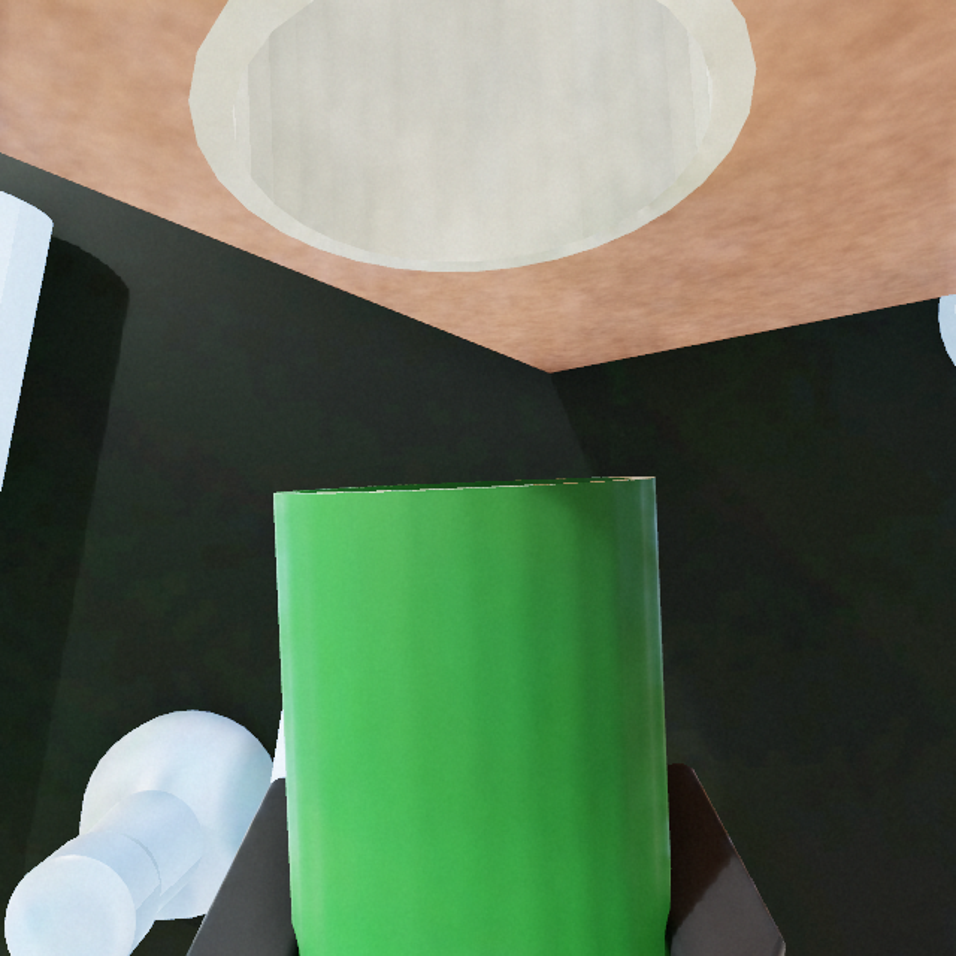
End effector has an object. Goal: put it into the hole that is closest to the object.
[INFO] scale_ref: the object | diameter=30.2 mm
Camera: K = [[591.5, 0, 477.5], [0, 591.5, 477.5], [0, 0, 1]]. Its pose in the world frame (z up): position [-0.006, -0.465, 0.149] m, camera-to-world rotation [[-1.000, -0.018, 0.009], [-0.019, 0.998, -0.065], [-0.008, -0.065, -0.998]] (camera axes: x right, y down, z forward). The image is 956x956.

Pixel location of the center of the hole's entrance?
[473, 165]
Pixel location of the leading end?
[465, 484]
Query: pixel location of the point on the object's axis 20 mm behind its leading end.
[475, 723]
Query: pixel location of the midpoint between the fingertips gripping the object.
[483, 854]
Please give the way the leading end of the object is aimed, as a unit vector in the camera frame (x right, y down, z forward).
[-0.04, -1.00, -0.01]
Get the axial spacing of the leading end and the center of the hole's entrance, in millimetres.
24.5
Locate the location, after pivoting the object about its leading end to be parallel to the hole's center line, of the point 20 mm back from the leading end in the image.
[478, 730]
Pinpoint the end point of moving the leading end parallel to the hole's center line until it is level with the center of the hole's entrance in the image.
[450, 200]
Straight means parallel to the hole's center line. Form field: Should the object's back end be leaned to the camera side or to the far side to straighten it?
The back end should be leaned 4.1° to the camera side.
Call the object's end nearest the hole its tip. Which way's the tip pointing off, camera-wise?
Toward the camera.
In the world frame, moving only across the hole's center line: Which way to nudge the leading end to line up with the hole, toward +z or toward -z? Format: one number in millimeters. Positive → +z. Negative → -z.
4.9
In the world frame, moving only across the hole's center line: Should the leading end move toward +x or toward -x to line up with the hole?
-x
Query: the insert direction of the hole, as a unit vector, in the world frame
[0.07, -1.00, 0.00]
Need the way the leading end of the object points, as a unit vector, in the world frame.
[0.06, -1.00, 0.07]
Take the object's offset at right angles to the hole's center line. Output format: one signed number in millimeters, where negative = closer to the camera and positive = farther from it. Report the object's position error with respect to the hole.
4.9
